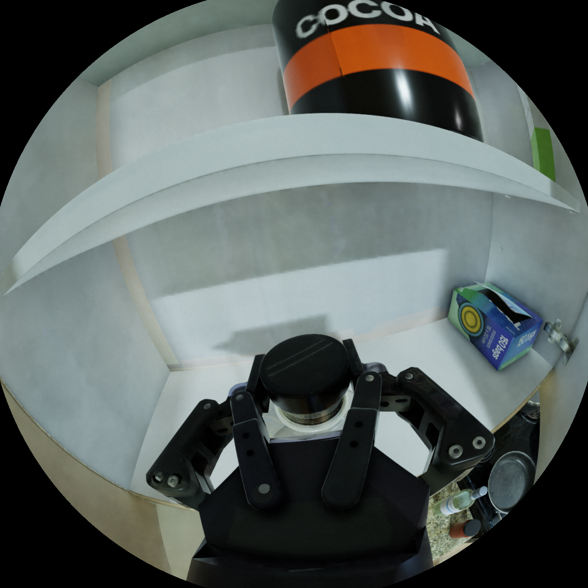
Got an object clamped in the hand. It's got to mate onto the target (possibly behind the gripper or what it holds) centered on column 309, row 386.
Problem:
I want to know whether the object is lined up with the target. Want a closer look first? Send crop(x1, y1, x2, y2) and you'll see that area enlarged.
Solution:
crop(220, 290, 380, 450)
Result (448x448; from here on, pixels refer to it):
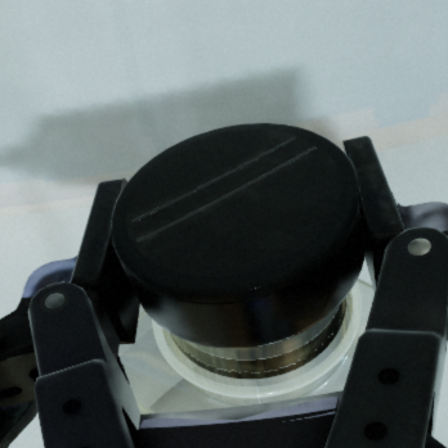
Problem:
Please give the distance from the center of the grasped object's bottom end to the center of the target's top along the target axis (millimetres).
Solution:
9.2
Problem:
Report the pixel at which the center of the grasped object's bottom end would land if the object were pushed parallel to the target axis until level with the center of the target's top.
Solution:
(251, 277)
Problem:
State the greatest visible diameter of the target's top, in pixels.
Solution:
198
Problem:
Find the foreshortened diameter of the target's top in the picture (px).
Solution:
149
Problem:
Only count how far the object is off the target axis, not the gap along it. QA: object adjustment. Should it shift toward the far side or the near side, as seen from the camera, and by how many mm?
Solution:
Far side, 2.5 mm
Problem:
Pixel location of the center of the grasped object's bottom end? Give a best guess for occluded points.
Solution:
(247, 253)
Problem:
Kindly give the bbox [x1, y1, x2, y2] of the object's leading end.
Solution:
[134, 178, 365, 350]
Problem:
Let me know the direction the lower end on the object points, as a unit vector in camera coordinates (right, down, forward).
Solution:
[0.22, 0.90, 0.38]
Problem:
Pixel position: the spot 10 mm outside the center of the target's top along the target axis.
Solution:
(245, 244)
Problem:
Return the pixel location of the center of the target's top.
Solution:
(250, 269)
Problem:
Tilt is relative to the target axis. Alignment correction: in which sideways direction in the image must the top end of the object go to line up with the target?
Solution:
Right
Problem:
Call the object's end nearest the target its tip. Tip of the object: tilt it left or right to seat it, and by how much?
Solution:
Left by 4°
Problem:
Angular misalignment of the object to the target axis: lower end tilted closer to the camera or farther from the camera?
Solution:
closer
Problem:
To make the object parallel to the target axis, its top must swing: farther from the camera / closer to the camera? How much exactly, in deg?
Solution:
3° closer
